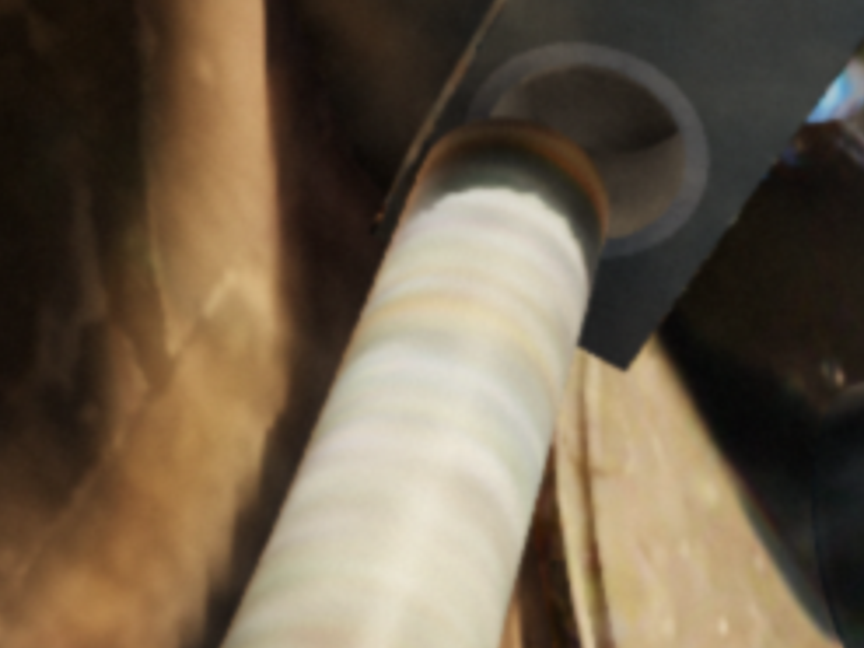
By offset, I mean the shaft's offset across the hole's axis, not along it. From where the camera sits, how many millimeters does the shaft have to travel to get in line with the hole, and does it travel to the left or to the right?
7 mm, to the right

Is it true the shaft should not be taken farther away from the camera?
Yes

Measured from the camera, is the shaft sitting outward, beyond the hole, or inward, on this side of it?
Outward

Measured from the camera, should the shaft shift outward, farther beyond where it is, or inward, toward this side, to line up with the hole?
Inward
